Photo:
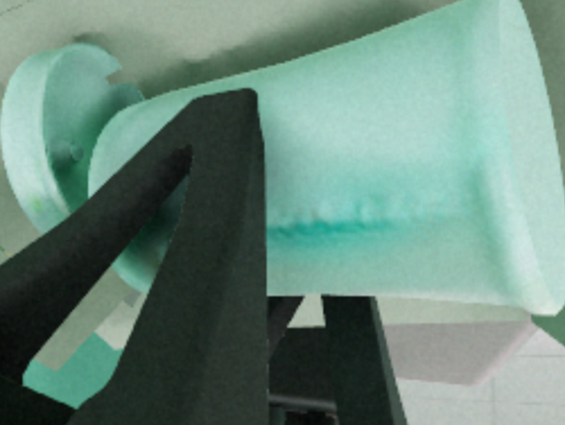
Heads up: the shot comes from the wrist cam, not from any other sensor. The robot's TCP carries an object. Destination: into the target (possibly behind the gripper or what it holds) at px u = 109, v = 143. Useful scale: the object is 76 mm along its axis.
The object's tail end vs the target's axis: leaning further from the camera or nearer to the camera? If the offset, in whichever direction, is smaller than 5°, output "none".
Nearer

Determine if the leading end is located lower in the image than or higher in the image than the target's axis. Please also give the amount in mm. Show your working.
Leading end at (160, 198), target at (109, 143)
Gap along the axis ≈ 9.8 mm
Pushed straight in, it lands at (126, 203)
Its miss has a component of 62.6 px toward the bottom of the picture
Scale that way ≈ 3.99 px/mm
Offset = 62.6 / 3.99 = 15.7 mm
So: 15.7 mm lower

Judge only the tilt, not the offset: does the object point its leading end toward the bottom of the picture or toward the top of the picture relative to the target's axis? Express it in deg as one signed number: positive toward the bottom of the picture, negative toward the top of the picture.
0
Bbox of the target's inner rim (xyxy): [44, 48, 157, 240]
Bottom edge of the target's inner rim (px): (128, 238)
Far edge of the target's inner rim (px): (155, 138)
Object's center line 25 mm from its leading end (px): (248, 185)
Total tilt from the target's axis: 12°
